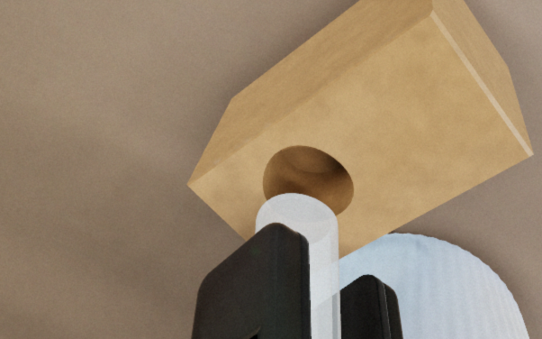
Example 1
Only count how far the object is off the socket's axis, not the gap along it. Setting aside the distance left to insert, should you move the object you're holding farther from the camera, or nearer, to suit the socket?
Nearer

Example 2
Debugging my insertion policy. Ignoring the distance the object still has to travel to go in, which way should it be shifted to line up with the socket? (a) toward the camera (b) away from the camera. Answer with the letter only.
a

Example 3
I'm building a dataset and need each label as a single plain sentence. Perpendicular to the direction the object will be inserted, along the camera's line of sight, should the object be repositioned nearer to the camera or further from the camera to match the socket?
It should be repositioned nearer to the camera.

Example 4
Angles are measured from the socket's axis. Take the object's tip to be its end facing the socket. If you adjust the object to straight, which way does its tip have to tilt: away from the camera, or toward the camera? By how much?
Away from the camera, 5 degrees

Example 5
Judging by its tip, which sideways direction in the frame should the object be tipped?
Right
